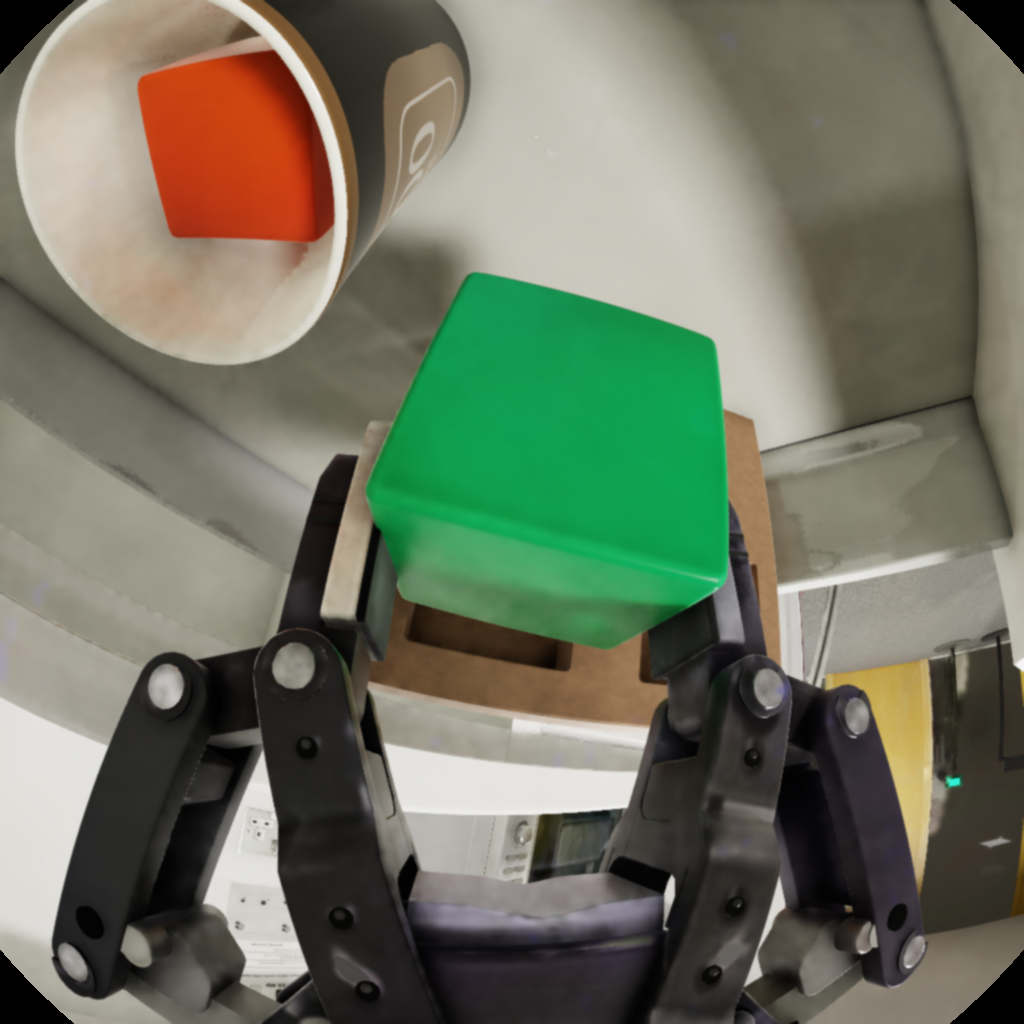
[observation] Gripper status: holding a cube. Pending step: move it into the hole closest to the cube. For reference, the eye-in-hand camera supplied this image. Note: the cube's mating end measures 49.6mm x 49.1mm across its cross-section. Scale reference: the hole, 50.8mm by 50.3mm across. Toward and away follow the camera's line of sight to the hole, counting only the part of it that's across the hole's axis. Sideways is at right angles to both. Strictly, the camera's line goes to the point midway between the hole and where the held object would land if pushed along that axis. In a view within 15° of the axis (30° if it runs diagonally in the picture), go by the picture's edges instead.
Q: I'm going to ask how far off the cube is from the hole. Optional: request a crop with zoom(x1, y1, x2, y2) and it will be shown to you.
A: zoom(280, 220, 750, 690)
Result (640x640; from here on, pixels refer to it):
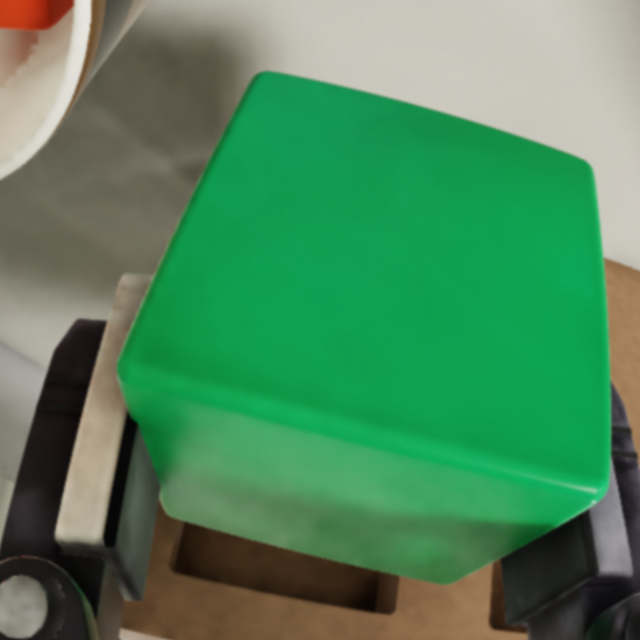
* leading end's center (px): (338,420)
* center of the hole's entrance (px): (301,487)
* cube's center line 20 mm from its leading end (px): (359,365)
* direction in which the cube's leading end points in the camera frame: [-0.12, 0.44, 0.89]
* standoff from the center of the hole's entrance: 36.1 mm
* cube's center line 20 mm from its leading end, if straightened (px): (368,363)
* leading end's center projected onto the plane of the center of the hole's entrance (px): (303,488)
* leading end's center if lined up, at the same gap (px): (335,419)
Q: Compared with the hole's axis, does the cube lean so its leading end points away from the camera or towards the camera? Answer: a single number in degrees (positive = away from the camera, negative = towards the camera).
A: 3
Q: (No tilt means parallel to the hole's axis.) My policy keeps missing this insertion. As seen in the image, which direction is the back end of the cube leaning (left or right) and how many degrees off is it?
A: Left, 3 degrees
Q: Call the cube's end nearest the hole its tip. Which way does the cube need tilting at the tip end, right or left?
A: Left
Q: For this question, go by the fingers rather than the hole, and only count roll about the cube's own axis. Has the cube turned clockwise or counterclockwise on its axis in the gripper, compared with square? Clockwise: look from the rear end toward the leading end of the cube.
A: clockwise
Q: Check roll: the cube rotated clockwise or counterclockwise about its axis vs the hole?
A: clockwise
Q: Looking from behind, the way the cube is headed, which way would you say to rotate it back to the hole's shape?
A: Counterclockwise.
